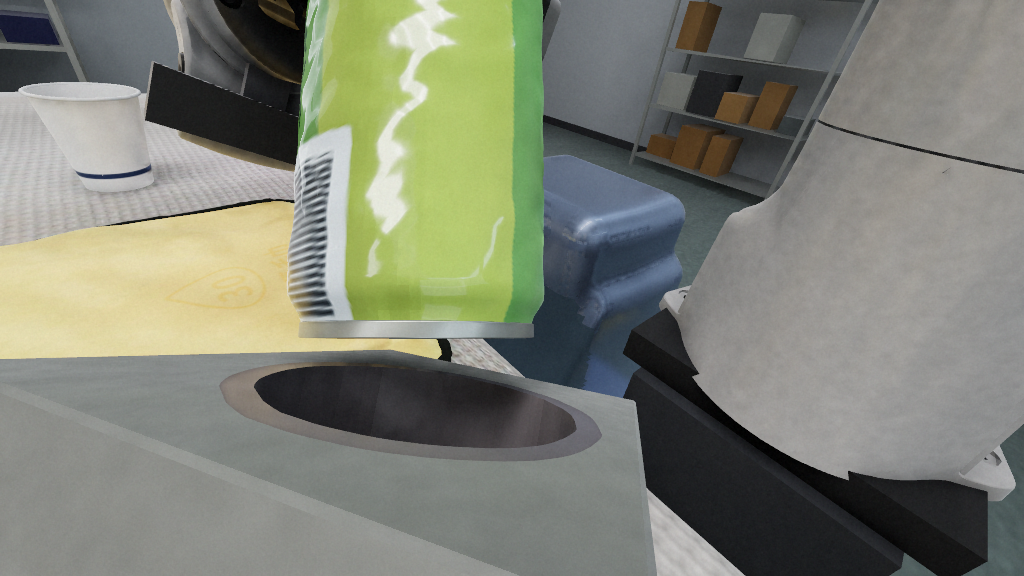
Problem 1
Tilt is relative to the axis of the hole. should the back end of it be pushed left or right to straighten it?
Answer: right
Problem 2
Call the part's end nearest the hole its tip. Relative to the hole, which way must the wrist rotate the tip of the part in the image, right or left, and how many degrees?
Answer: Left, 8.9 degrees
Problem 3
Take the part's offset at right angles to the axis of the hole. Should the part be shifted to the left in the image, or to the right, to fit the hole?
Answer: It should be shifted to the right.
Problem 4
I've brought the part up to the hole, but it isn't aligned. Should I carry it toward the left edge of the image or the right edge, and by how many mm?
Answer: The right edge, 3 mm
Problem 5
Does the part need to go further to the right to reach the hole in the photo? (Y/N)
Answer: Y
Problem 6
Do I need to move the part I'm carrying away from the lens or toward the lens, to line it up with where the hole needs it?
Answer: I need to move it toward the lens.
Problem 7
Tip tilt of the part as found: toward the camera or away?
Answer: As found, the tip is tilted 3.3° toward the camera.
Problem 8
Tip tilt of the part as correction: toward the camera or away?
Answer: As correction, the tip should be tilted 3.3° away from the camera.
